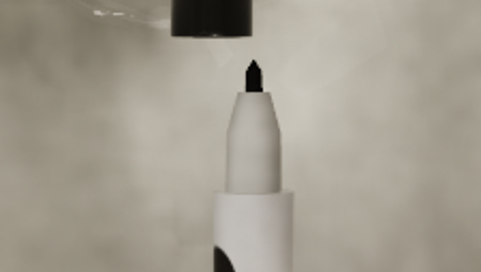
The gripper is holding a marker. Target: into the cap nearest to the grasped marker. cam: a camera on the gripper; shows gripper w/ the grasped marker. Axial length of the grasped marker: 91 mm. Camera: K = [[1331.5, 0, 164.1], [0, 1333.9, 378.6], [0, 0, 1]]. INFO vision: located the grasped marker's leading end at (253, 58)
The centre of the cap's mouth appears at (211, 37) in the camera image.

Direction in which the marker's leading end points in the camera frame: [-0.01, -0.98, -0.22]
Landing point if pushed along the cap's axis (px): (254, 37)

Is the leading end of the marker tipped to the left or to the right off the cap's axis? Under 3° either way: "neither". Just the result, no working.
neither
